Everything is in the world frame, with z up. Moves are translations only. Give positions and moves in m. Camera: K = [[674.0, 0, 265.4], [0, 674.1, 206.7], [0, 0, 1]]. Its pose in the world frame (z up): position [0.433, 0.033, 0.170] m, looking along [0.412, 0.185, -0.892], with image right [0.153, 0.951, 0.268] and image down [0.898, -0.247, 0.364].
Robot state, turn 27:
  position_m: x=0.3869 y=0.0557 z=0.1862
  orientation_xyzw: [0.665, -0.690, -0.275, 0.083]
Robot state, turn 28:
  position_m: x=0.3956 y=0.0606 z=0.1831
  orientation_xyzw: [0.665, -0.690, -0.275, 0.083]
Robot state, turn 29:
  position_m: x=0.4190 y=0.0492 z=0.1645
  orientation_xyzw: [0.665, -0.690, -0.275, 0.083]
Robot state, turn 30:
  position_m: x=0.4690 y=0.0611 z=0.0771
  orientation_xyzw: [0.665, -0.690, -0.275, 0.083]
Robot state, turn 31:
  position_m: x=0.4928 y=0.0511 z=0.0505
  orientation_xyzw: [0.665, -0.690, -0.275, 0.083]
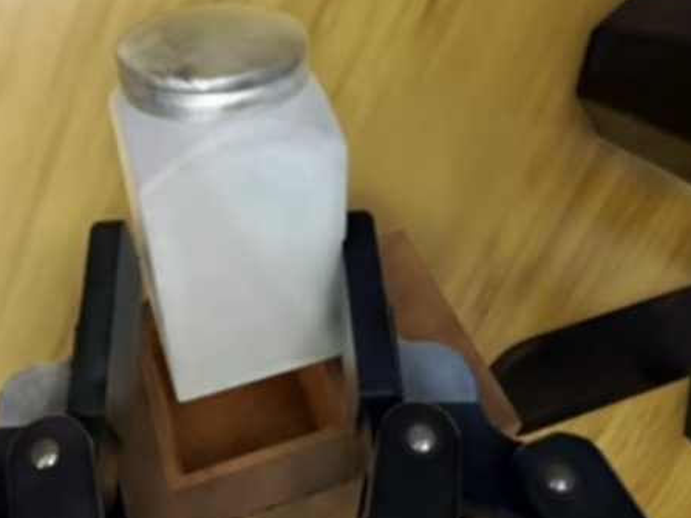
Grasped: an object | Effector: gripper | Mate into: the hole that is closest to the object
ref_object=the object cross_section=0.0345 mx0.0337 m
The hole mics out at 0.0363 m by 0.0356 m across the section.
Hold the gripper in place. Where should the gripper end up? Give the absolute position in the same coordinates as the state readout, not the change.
x=0.4928 y=0.0511 z=0.0505

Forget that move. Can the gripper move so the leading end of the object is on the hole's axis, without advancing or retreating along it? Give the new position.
x=0.4956 y=0.0488 z=0.0570

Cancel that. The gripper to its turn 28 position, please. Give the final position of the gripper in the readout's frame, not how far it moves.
x=0.3956 y=0.0606 z=0.1831
